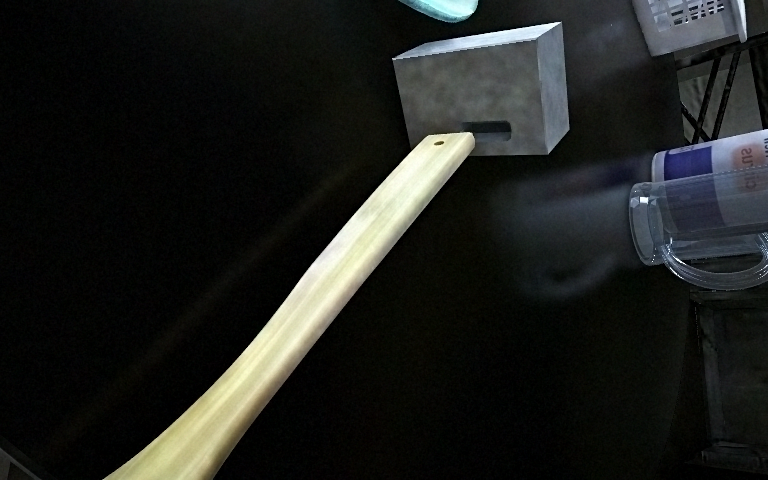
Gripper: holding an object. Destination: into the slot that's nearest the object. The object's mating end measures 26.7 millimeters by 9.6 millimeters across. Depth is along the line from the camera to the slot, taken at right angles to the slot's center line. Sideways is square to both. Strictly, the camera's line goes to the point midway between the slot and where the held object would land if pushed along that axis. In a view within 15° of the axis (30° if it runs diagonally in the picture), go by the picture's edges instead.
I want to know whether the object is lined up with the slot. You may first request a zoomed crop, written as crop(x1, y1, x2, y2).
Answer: crop(300, 50, 580, 330)
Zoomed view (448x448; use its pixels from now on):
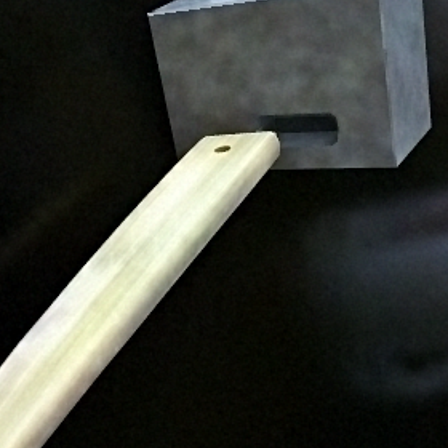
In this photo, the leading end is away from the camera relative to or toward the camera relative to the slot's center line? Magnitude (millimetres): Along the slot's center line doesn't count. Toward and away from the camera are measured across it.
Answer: away, 12.6 mm
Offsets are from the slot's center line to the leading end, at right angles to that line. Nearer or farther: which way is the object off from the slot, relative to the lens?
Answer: Farther
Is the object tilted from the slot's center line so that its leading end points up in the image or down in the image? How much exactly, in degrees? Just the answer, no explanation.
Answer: up, 7.0 deg
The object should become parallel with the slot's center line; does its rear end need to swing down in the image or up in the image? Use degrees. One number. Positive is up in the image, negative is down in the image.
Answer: 7.0
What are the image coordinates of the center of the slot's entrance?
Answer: [295, 130]
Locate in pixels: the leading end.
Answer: [241, 144]
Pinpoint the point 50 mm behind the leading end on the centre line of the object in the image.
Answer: [173, 226]
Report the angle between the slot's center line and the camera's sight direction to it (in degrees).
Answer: 29.9 deg
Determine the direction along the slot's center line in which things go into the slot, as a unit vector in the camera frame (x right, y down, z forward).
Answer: [0.53, -0.48, 0.70]
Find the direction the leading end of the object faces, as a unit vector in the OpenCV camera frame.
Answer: [0.46, -0.57, 0.68]
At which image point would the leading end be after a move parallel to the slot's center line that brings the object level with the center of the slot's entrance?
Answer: [253, 135]
